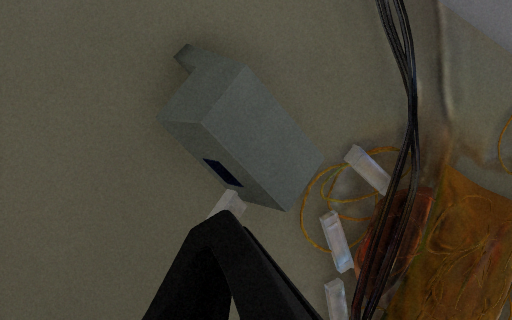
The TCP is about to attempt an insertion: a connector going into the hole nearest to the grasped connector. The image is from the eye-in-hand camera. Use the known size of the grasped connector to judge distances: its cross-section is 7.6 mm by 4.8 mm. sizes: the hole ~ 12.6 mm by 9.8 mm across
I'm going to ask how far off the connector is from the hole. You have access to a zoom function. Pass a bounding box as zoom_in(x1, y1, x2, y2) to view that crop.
zoom_in(180, 110, 320, 250)
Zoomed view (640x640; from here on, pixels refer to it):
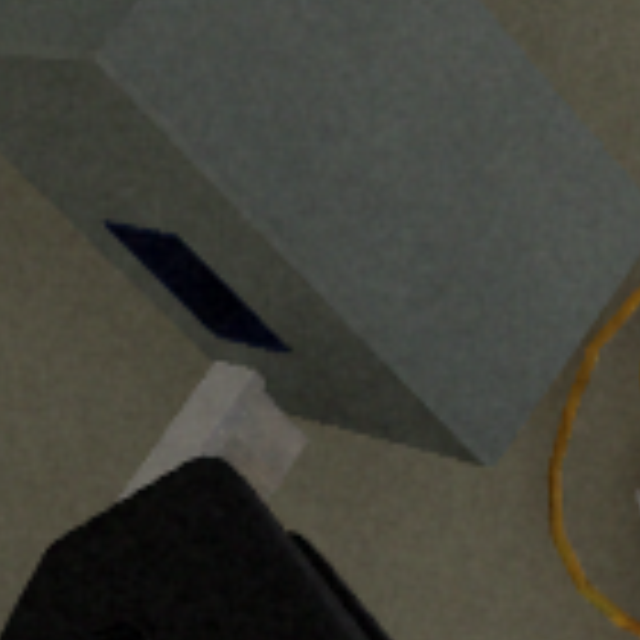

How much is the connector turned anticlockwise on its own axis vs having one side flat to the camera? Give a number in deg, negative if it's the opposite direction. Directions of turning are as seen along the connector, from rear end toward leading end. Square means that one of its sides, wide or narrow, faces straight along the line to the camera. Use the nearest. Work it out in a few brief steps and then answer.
Across its leading end, its midline runs from (235, 363) to (299, 428)
Square to the camera, that would run from (222, 364) to (313, 427)
So it's rolled about 35° clockwise
So: -35

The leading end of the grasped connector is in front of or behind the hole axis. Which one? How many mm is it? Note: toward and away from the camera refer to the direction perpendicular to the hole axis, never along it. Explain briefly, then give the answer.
Leading end at (267, 396), hole at (197, 288)
Gap along the axis ≈ 4.8 mm
Pushed straight in, it lands at (307, 341)
Its miss has a component of 22.0 px toward the viewer
Scale that way ≈ 3.78 px/mm
Offset = 22.0 / 3.78 = 5.8 mm
So: in front, 5.8 mm

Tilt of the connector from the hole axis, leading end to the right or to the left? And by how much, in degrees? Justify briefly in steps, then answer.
Leading end at (267, 396)
10 mm back along its center line: (185, 514)
If it were straight, that would be at (183, 512)
The difference has a component of 3.0 px to the right
At about 14.83 px/mm, that's 3.0 / 14.83 = 0.2 mm
Its rear end leans asin(0.2 / 10) = 1° that way, so its leading end points to the left
So: left, 1 degree

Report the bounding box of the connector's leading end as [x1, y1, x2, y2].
[217, 360, 311, 431]

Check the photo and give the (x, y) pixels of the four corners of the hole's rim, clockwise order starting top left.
(106, 225), (178, 239), (289, 351), (215, 333)

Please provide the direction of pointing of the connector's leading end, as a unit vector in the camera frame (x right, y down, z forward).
[0.54, -0.78, 0.32]
